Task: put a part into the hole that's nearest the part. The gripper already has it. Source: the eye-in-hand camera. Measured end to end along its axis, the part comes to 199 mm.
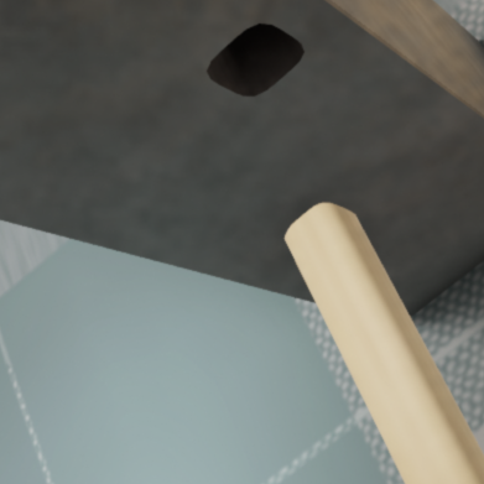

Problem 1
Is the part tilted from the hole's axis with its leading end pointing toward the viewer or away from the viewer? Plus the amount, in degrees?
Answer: Away, 2.8°

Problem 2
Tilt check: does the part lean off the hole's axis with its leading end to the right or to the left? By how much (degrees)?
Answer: Right, 0.8°

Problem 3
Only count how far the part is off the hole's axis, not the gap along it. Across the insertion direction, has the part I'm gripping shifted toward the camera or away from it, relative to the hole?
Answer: It has shifted away from the camera.

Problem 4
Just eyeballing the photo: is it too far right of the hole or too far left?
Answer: It's too far left.
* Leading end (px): [318, 223]
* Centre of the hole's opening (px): [256, 61]
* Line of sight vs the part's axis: 56.8°
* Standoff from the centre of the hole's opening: 17.6 mm
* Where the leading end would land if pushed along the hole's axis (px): [242, 81]
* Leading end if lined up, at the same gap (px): [335, 203]
